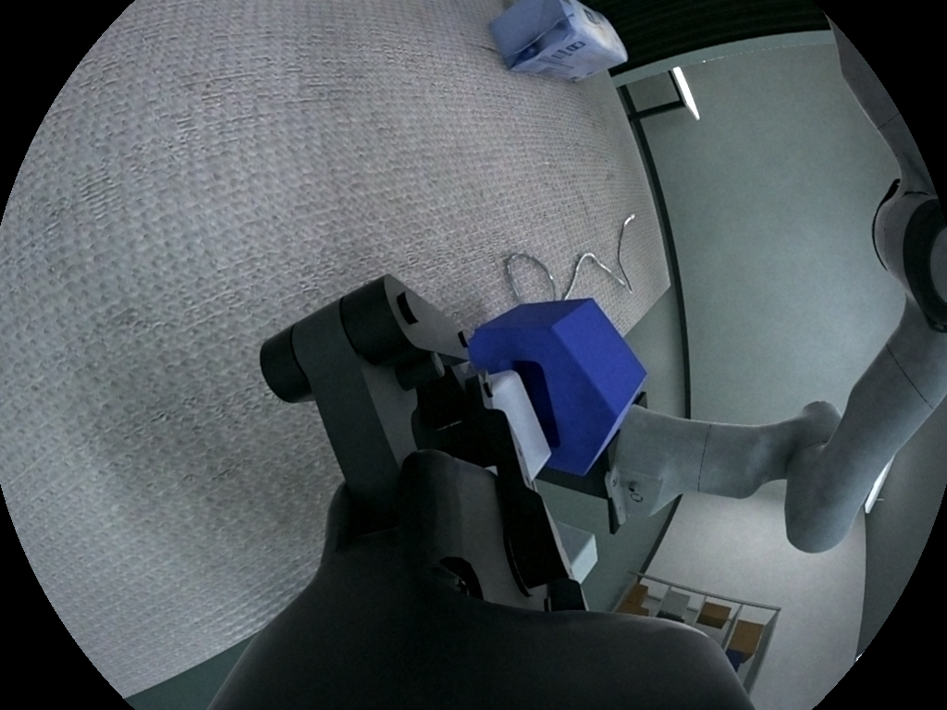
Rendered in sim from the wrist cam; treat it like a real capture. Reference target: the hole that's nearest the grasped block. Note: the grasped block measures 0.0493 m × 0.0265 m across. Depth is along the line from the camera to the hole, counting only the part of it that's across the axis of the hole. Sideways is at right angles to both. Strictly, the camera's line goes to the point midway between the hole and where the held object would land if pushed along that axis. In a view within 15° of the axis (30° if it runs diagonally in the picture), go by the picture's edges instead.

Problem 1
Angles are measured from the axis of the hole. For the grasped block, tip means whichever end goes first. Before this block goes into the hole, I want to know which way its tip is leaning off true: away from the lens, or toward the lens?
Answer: Away from the lens
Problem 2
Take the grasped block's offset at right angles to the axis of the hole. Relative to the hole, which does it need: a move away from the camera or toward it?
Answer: toward
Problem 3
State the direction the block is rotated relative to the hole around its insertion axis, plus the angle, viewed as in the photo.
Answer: counterclockwise, 11.5°
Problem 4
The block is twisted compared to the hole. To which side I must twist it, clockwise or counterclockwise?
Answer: Clockwise
